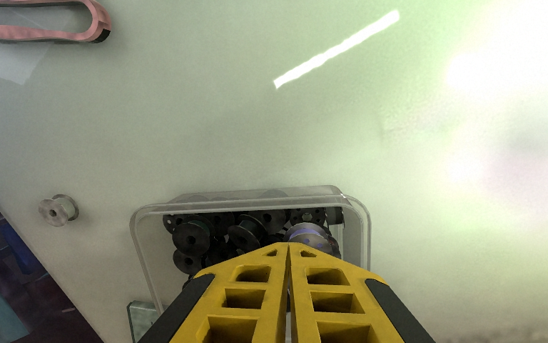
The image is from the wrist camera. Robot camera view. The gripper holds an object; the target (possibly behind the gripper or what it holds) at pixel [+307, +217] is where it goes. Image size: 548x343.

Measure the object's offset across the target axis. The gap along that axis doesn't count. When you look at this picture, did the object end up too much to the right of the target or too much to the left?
left
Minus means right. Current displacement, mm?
1 mm
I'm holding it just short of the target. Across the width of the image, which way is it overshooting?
To the left.
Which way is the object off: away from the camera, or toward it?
toward
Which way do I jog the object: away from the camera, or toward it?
away
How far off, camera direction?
3 mm too close to the camera.
